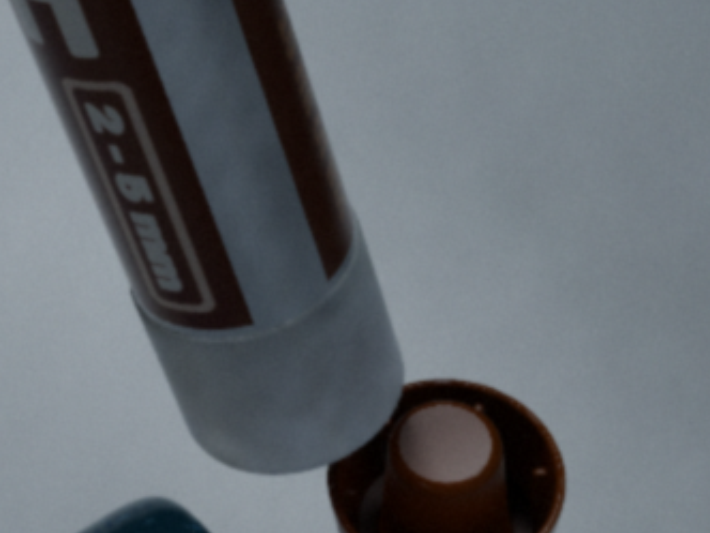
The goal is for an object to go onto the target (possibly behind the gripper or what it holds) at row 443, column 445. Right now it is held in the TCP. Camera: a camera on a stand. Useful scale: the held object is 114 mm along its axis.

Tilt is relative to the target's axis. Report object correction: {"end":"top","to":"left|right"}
{"end":"top","to":"right"}
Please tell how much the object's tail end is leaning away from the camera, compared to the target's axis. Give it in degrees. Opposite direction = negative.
11
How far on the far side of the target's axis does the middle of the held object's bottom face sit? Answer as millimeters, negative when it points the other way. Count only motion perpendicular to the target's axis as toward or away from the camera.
3
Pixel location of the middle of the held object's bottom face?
(293, 390)
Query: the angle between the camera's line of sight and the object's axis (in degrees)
43 deg
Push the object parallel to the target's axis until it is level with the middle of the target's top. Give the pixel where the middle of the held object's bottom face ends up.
(295, 413)
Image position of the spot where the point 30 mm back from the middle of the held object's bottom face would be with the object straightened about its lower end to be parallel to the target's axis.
(269, 173)
